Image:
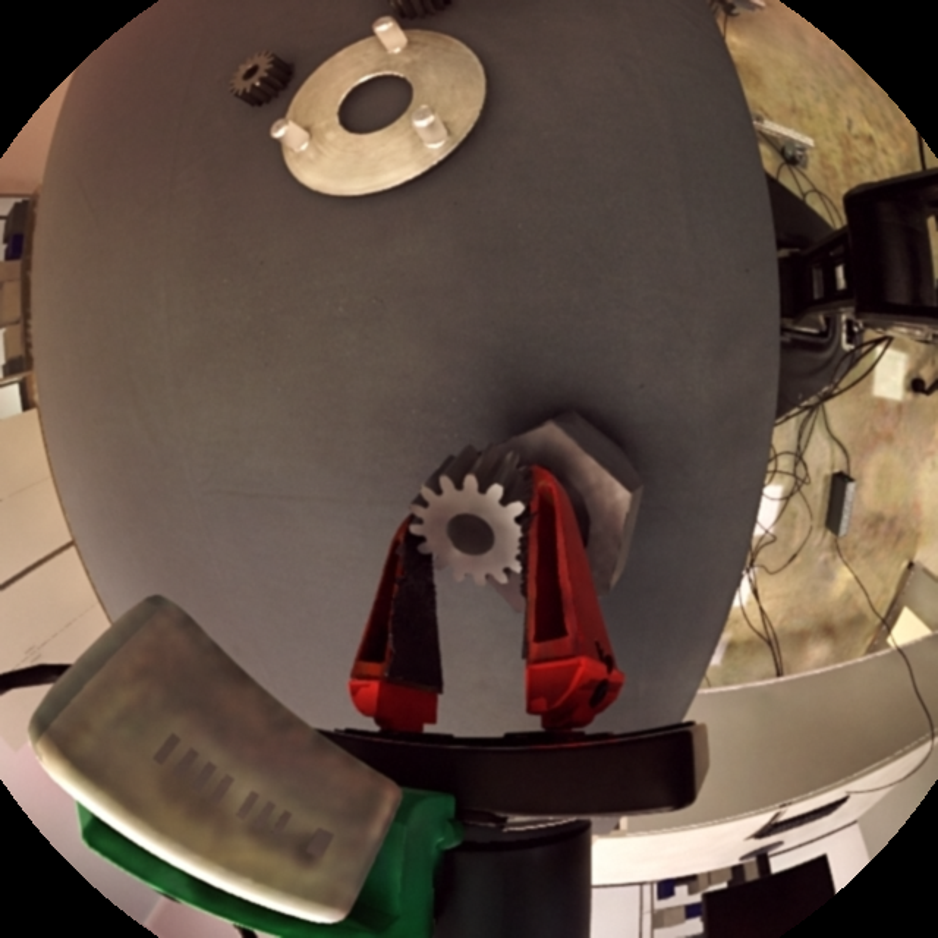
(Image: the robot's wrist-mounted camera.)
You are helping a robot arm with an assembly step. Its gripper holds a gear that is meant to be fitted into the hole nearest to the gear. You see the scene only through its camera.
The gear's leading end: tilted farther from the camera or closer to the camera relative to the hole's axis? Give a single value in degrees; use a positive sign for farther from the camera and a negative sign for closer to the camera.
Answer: 5.1
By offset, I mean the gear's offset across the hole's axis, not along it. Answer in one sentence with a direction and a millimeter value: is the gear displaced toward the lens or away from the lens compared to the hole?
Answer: It is displaced 8.0 mm away from the lens.
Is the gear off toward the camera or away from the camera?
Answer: away from the camera
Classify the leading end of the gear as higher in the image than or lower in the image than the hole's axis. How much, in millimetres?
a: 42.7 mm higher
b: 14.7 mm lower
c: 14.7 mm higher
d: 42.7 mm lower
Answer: c
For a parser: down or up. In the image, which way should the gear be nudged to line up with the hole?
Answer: down
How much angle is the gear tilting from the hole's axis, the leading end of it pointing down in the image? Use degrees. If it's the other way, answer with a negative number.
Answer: -24.4
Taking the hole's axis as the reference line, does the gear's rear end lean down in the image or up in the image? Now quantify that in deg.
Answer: 24.4° down
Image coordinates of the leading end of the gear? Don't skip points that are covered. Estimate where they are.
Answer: (490, 496)
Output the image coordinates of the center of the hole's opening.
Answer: (534, 523)
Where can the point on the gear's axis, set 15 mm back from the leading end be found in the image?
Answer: (479, 518)
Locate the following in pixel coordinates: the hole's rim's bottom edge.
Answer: (551, 577)
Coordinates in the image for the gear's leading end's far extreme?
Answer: (444, 515)
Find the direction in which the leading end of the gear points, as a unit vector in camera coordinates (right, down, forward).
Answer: [0.30, -0.41, 0.86]
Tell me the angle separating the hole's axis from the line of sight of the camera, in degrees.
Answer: 25.3
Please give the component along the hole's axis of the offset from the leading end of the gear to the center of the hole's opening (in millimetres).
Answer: 11.8
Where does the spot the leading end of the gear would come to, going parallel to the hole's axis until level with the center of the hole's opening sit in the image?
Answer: (505, 493)
